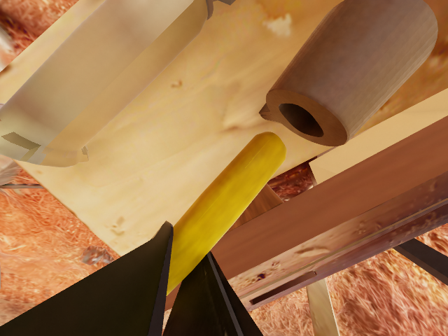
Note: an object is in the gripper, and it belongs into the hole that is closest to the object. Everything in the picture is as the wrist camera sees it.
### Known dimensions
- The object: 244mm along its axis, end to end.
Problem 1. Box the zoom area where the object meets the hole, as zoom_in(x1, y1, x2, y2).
zoom_in(170, 70, 410, 310)
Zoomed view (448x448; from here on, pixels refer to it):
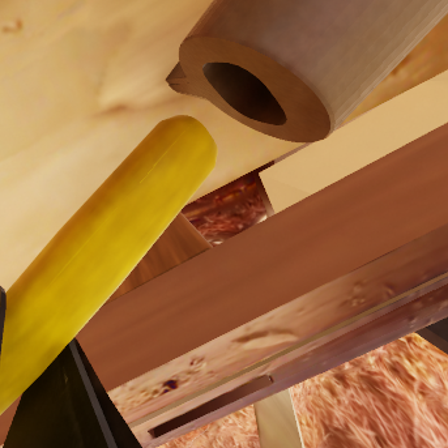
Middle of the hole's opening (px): (242, 95)
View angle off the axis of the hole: 70°
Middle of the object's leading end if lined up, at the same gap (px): (210, 133)
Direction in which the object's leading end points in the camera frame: [0.66, -0.75, 0.06]
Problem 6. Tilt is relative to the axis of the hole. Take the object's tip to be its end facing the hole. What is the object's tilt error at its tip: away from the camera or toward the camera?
The tip is off by 15° away from the camera.
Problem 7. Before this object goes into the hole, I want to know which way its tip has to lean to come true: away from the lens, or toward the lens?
Toward the lens
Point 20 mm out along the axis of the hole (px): (193, 153)
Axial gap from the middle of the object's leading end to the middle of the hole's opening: 12.9 mm
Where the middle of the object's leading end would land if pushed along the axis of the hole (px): (224, 99)
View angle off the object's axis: 64°
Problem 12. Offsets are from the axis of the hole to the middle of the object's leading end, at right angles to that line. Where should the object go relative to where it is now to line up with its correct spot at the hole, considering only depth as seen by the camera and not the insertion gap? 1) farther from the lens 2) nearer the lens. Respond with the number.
2
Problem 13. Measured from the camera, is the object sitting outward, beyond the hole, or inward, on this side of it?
Outward
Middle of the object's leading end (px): (197, 132)
